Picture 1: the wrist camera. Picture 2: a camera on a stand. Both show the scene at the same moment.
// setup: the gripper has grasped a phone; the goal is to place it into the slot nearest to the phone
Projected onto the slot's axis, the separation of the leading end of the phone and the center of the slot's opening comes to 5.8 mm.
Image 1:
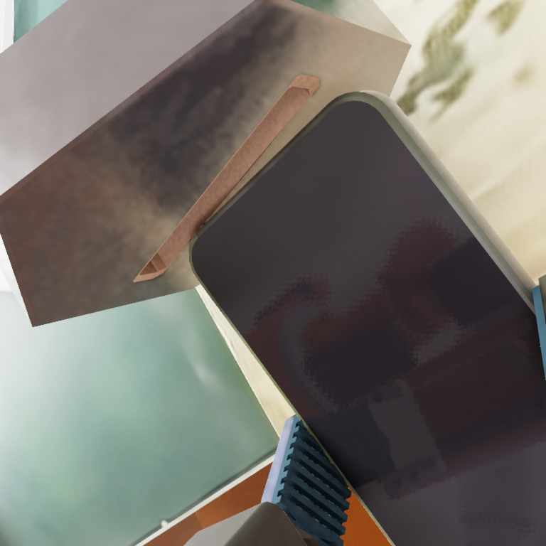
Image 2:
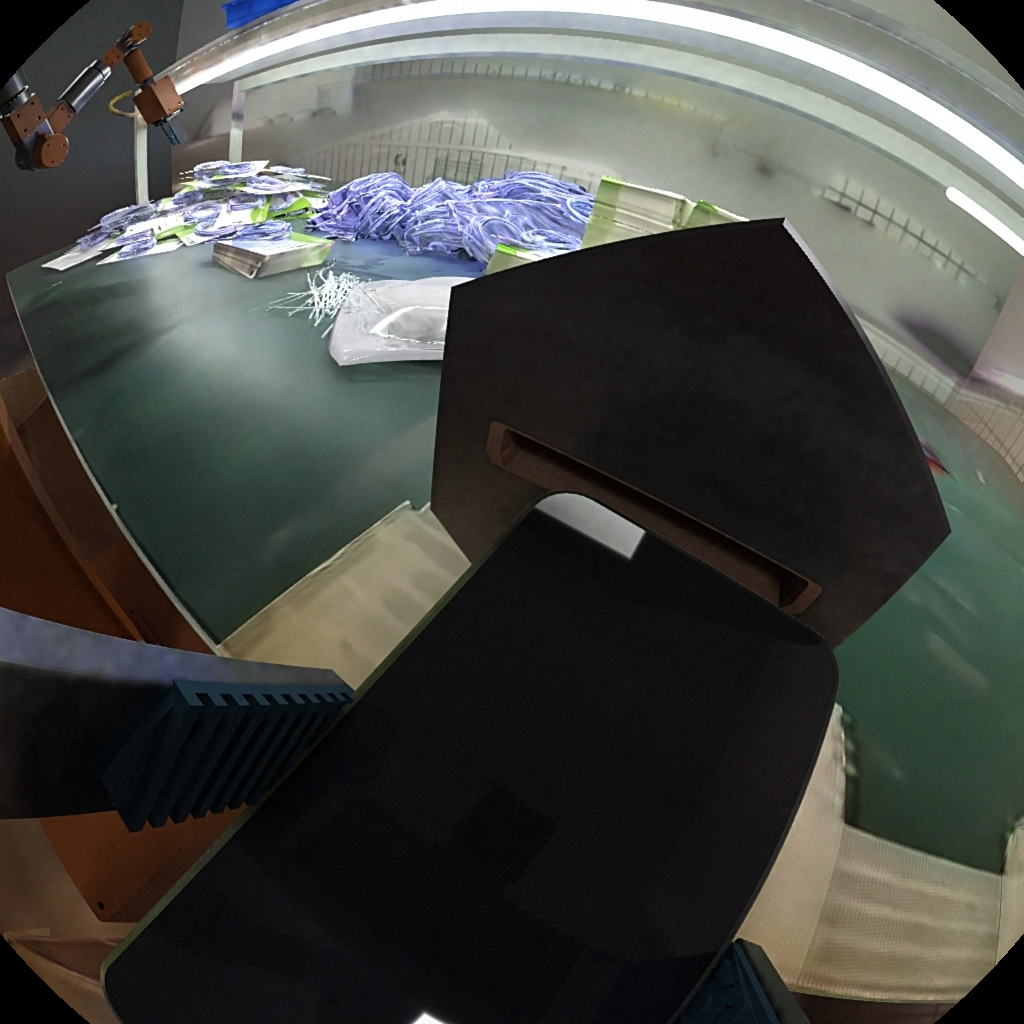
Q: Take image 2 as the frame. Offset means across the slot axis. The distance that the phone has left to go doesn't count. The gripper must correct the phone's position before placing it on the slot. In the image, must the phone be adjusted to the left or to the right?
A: To the left
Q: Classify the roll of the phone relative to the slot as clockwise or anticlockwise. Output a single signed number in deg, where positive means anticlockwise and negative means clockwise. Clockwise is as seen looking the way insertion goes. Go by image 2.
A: +0.8
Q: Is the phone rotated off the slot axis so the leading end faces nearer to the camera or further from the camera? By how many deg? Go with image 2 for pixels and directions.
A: nearer, 10.0°
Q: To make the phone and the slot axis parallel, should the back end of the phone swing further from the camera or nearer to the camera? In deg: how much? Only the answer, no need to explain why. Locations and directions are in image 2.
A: nearer, 10.0°
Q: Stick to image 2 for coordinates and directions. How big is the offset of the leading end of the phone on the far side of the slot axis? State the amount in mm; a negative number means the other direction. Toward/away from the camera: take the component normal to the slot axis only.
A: +4.6
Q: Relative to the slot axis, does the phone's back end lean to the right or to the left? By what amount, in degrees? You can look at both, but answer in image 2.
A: left, 7.0°
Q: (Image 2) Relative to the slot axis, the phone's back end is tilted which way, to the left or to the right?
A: left
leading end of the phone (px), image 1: (263, 171)
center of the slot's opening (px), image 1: (217, 192)
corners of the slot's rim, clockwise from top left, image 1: (290, 85), (314, 90), (163, 270), (138, 275)
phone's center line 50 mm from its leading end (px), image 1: (370, 315)
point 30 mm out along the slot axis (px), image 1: (273, 273)
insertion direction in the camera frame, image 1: [-0.55, -0.79, 0.26]
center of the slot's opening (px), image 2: (651, 520)
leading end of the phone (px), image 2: (701, 573)
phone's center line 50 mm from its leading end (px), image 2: (585, 773)
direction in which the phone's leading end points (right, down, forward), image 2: [0.59, -0.63, 0.52]
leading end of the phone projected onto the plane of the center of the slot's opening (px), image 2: (706, 556)
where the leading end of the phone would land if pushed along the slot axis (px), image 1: (252, 155)
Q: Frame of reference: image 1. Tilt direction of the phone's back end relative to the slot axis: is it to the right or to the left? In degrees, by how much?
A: right, 1.2°
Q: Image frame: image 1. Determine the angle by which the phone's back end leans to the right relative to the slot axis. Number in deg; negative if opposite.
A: +1.2
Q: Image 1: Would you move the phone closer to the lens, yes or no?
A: No
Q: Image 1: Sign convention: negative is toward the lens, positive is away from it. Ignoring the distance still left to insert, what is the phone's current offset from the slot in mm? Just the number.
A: -6.4
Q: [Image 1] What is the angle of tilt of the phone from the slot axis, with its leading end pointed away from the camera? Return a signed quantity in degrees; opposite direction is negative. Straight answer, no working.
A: -12.1
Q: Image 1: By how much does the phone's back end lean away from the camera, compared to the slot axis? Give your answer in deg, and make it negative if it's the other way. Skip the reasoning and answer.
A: +12.1
